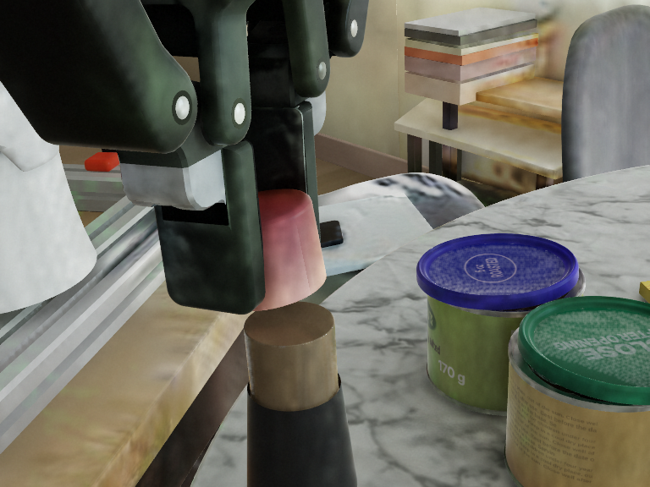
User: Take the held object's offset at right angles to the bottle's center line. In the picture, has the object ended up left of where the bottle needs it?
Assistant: Yes
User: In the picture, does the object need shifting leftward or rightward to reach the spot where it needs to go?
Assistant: It needs shifting rightward.
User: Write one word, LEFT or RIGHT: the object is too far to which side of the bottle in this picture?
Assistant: LEFT
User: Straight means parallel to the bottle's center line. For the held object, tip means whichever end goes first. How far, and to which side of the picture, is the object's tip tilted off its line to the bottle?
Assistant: 8.2° to the right
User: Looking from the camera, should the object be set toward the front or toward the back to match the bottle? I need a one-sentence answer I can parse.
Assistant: It should be set toward the front.
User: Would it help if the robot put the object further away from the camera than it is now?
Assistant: No
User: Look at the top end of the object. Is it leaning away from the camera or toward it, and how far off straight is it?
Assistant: Away from the camera, 4.0 degrees
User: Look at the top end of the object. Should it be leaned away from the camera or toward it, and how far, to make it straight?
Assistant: Toward the camera, 4.0 degrees
